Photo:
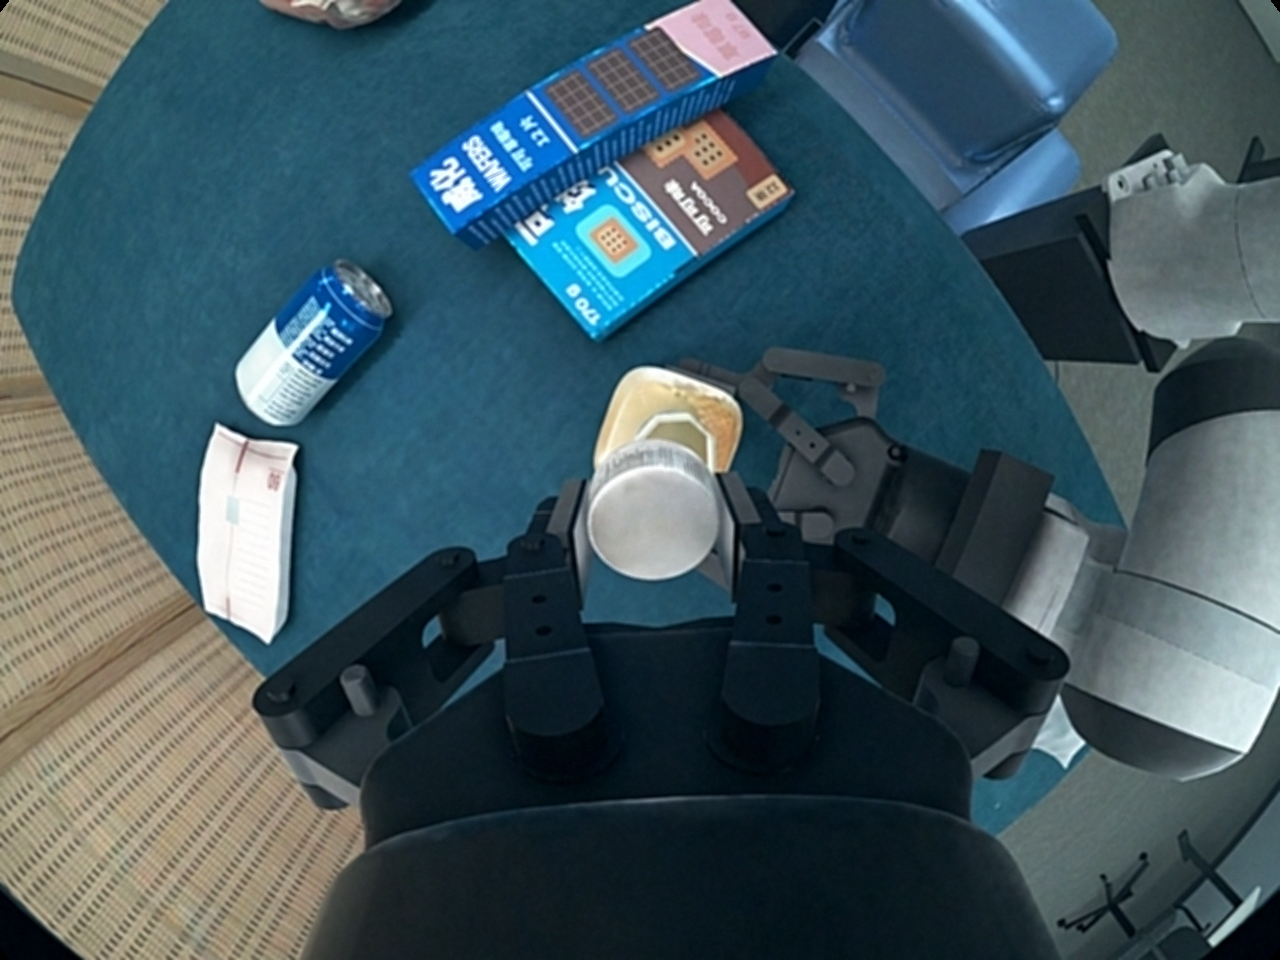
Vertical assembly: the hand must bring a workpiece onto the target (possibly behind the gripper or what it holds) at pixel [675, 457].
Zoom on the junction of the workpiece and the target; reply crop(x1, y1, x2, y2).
crop(540, 360, 780, 600)
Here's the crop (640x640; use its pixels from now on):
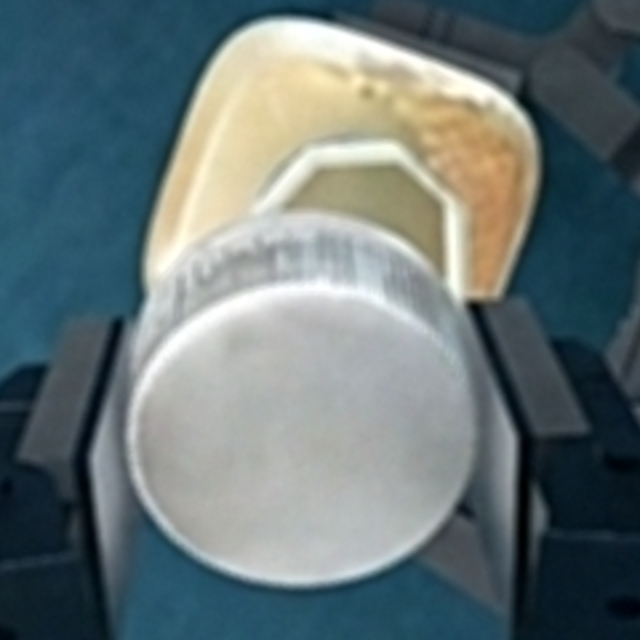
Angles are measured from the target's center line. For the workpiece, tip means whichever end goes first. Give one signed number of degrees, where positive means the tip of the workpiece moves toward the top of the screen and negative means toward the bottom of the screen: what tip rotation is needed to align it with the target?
-14
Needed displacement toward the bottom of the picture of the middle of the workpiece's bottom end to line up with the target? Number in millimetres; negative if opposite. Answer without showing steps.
-5.5
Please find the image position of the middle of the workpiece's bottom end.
[299, 365]
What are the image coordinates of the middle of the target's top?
[361, 260]
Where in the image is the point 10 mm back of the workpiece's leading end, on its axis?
[301, 409]
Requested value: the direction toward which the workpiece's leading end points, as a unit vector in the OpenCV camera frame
[0.00, -0.43, 0.90]
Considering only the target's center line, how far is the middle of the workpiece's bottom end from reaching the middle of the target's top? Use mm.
Hard to tell from nearly end-on: roughly 35 to 55 mm. A side view would settle it.
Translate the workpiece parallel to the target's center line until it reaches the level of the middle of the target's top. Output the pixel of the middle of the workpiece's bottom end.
[291, 300]
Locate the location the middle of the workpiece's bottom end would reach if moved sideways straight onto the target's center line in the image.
[385, 316]
